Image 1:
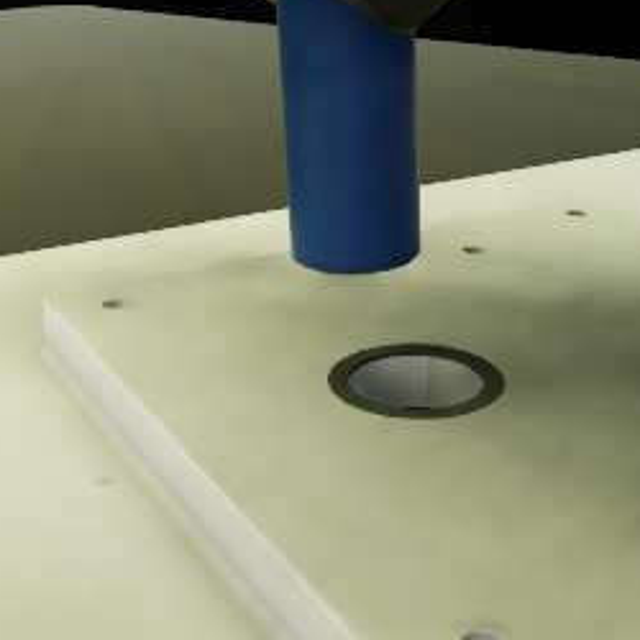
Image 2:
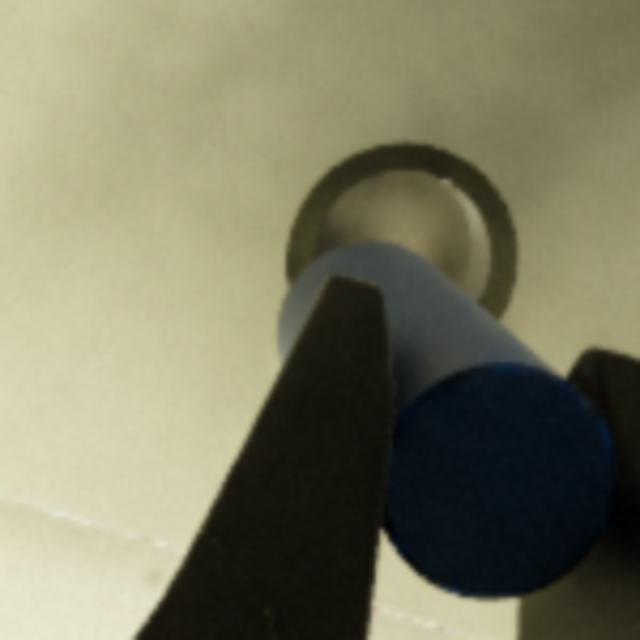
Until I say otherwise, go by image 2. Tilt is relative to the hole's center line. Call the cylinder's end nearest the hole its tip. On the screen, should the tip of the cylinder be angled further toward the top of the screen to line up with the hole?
No

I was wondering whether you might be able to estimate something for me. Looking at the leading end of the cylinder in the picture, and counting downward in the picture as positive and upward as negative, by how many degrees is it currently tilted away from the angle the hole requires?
-2°

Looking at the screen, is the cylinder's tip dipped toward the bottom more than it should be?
No

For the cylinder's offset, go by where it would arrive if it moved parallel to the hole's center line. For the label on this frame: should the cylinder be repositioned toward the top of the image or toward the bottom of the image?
Top

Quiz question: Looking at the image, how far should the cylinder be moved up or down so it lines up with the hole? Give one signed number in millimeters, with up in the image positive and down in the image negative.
+3.7 mm

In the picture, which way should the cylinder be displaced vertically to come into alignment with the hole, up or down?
Up

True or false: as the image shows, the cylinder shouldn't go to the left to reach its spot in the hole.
True

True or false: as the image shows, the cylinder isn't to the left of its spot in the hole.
False
